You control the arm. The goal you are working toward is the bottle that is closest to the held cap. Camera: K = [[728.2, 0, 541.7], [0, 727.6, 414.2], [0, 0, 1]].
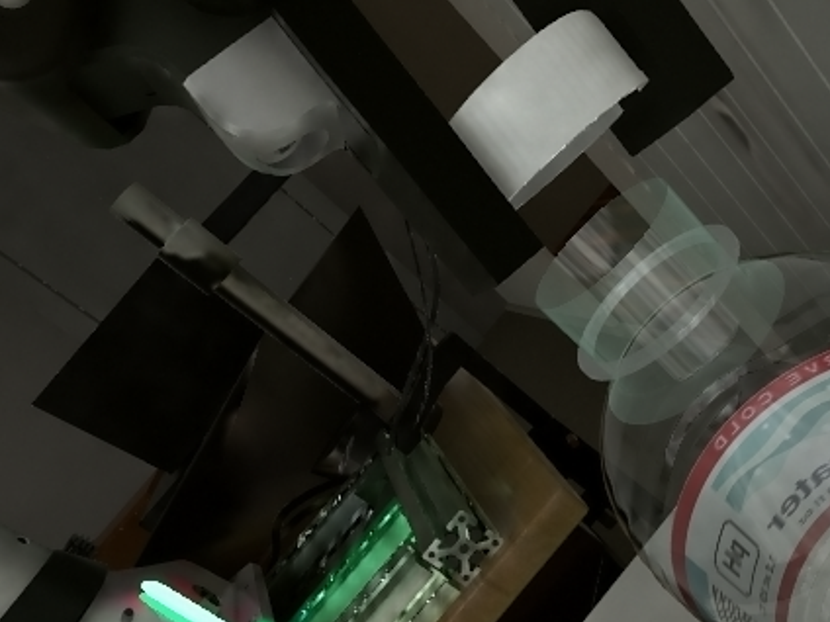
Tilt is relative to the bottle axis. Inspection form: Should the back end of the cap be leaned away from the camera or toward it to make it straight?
The back end should be leaned 15° toward the camera.

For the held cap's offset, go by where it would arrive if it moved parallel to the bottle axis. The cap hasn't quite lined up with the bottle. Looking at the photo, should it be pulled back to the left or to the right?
It should be pulled back to the left.
